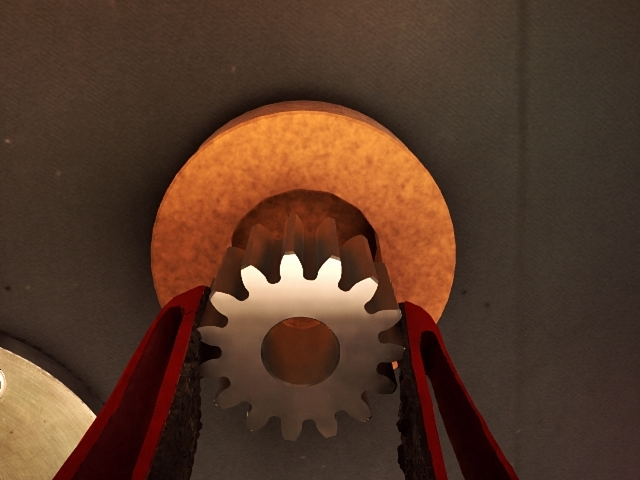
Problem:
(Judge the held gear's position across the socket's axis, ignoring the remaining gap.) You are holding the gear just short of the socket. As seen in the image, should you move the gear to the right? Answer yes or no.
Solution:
Yes

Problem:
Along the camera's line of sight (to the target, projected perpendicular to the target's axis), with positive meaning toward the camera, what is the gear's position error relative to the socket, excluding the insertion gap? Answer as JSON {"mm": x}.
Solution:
{"mm": 3.4}

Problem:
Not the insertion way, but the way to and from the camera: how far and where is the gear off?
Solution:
3.4 mm too close to the camera

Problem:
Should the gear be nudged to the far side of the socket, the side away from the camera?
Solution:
Yes
